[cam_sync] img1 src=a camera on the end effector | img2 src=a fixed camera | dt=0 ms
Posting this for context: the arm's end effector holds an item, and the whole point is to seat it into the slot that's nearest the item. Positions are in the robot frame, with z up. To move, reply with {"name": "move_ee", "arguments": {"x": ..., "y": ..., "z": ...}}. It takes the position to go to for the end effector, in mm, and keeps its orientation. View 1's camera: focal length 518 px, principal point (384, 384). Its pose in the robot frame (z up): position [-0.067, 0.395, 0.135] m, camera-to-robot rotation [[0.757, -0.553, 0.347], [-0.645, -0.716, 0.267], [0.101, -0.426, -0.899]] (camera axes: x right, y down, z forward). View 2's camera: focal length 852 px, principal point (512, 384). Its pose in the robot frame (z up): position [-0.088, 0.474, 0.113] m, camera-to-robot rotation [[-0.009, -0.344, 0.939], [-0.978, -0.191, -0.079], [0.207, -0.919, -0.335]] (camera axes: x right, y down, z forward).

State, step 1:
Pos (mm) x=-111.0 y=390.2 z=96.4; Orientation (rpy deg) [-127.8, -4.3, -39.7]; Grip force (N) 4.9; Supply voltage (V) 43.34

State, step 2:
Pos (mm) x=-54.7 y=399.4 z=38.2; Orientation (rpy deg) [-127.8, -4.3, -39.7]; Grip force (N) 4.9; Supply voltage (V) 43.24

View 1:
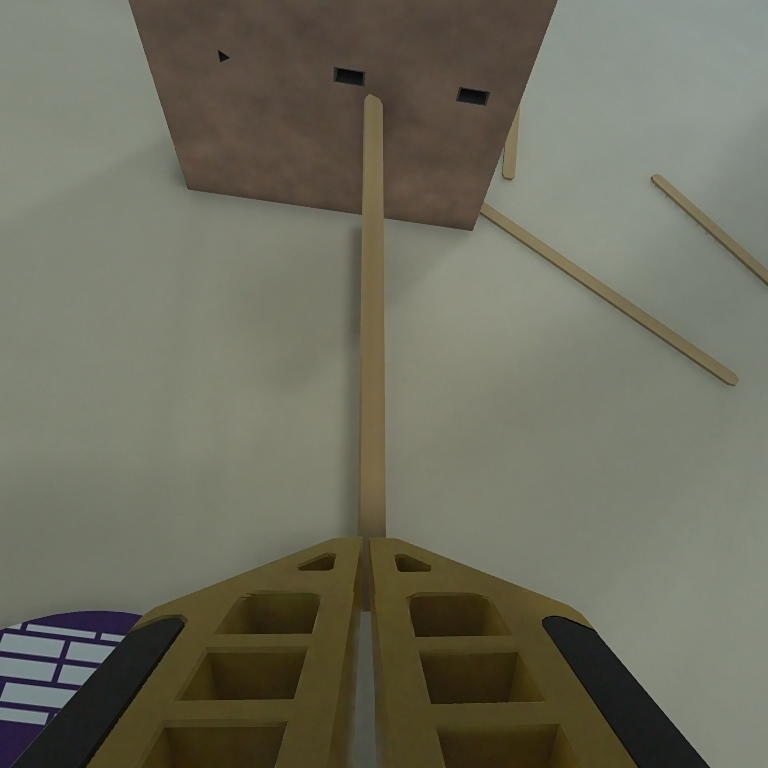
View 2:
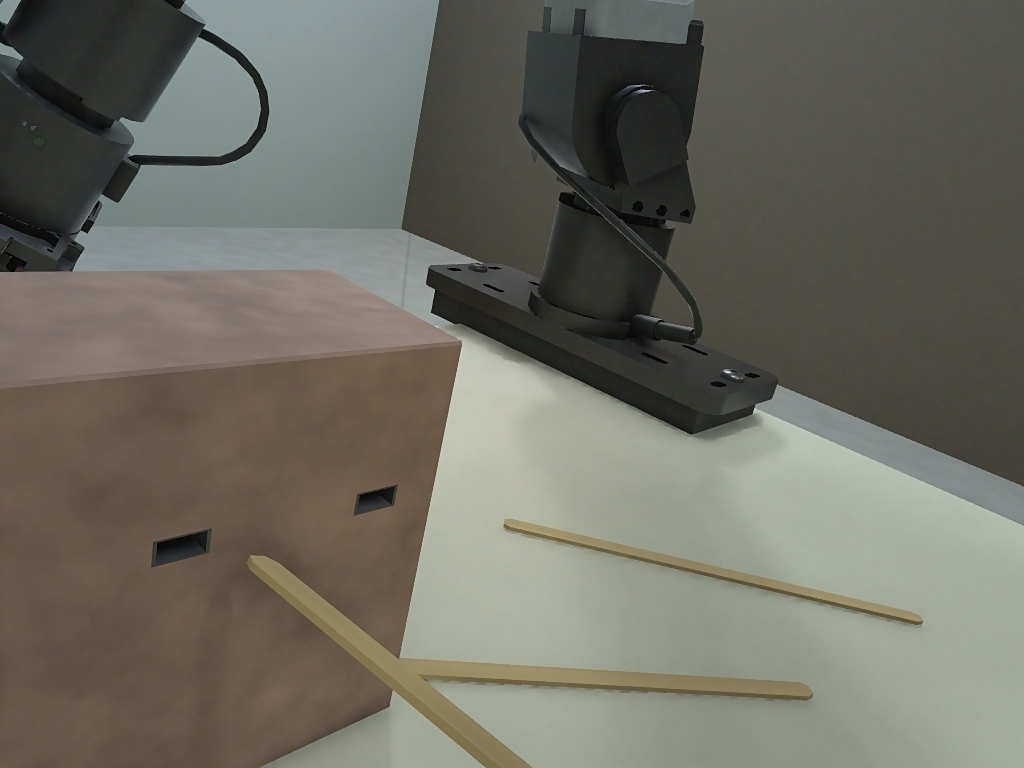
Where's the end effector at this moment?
x=-54.7 y=399.4 z=38.2
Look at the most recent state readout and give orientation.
[-127.8, -4.3, -39.7]
